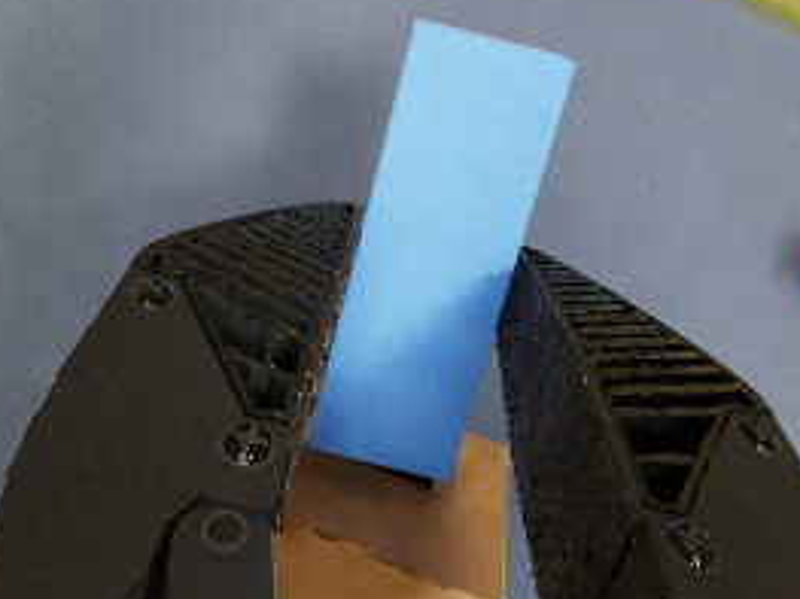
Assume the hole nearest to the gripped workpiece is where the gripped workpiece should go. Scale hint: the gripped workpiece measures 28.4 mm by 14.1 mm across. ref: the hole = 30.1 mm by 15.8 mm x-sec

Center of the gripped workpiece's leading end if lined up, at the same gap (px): (383, 421)
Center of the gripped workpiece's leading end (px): (379, 443)
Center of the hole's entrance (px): (376, 442)
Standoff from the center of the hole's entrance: 5.1 mm

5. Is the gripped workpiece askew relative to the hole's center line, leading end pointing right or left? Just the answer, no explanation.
Right

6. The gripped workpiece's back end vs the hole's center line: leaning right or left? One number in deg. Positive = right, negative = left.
-3

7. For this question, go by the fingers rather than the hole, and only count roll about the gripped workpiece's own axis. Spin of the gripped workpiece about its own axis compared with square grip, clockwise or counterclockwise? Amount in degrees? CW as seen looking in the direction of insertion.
Clockwise, 2°
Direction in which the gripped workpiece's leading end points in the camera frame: [-0.24, 0.95, 0.19]

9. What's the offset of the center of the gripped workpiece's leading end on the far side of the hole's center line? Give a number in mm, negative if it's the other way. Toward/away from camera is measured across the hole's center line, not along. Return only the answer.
-7.4

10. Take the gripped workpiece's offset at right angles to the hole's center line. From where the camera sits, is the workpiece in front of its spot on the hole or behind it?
in front
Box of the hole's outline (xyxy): [300, 396, 447, 494]
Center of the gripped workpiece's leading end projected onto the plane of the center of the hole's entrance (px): (372, 464)
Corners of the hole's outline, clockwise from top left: (321, 396), (447, 447), (439, 494), (300, 437)

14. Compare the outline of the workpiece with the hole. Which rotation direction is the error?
Counterclockwise

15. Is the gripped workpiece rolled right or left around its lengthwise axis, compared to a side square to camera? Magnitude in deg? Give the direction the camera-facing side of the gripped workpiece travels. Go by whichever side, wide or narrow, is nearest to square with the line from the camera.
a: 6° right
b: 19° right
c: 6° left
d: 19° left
a
